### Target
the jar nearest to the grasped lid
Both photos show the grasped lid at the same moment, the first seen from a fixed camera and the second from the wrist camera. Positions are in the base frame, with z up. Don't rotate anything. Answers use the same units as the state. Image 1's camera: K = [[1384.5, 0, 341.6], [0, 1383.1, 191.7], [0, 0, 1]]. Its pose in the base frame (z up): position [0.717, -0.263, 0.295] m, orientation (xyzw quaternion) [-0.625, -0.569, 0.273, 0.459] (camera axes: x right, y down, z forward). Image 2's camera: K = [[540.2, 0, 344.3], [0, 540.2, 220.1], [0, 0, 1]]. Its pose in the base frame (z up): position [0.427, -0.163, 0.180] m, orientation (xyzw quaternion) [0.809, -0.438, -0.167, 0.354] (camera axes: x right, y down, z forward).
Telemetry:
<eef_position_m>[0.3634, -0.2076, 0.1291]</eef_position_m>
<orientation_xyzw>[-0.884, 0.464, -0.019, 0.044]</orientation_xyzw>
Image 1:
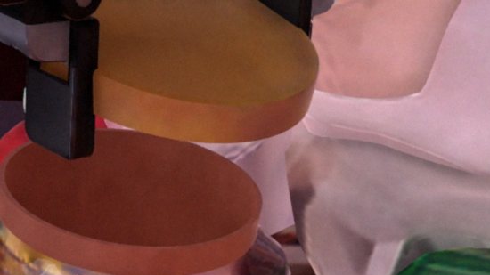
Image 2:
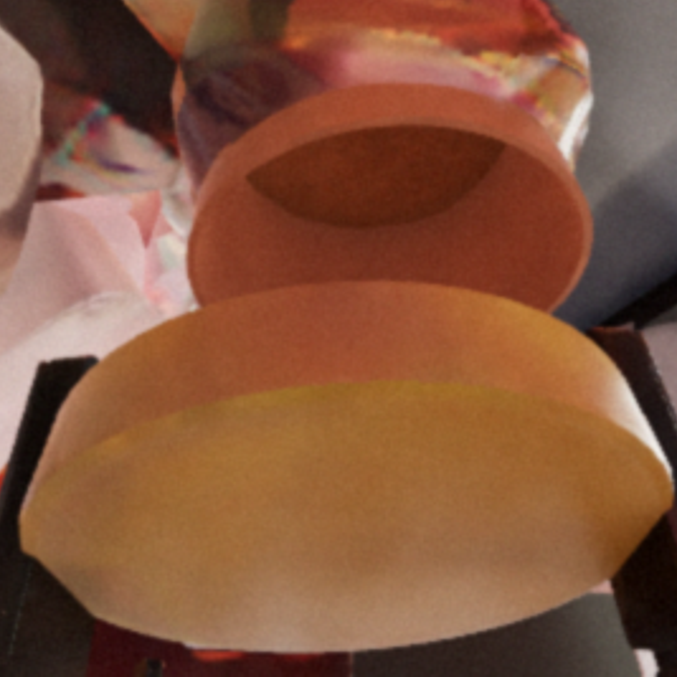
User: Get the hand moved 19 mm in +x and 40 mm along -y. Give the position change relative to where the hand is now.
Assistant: [0.0190, -0.0400, 0.0000]
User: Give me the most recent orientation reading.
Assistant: [-0.884, 0.464, -0.019, 0.044]
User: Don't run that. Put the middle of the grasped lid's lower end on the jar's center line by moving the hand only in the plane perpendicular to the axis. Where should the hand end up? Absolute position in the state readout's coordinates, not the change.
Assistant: [0.3688, -0.2149, 0.1291]
